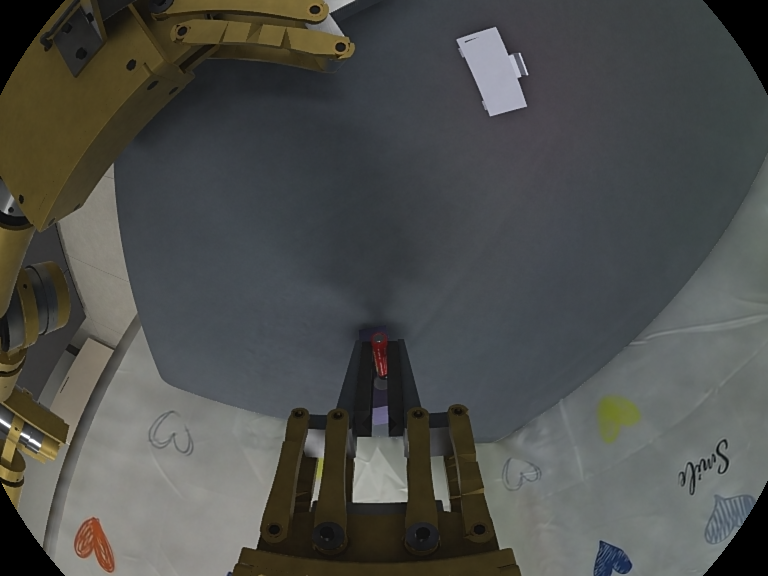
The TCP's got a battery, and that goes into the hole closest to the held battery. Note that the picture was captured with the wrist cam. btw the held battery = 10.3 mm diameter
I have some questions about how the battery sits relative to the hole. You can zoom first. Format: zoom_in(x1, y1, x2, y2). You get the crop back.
zoom_in(320, 310, 420, 410)
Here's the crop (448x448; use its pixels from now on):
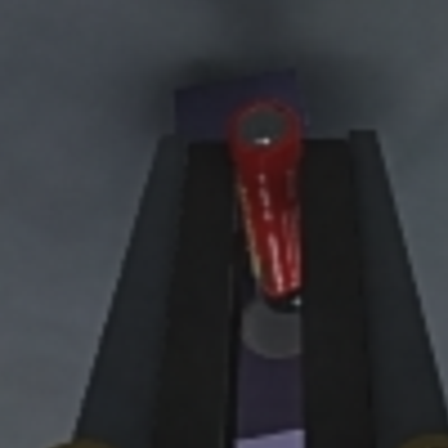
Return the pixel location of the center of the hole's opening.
(279, 323)
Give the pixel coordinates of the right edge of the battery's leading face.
(318, 287)
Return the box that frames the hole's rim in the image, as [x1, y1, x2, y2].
[245, 294, 313, 352]
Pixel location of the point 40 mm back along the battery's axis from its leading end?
(265, 144)
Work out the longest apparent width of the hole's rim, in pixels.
69 px
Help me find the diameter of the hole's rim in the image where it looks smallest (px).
58 px
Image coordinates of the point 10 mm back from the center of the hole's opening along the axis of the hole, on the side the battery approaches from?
(274, 292)
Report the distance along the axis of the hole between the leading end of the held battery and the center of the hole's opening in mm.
1.2 mm
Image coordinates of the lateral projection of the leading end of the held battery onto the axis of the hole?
(278, 319)
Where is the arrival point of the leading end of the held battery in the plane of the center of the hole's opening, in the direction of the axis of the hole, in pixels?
(289, 296)
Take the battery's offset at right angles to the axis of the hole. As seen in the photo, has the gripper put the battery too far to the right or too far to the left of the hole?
It has put it too far to the right.
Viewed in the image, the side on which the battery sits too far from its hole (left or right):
Right
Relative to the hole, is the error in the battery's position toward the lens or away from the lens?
Away from the lens
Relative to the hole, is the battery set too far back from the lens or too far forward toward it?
Too far back from the lens, 5.0 mm.
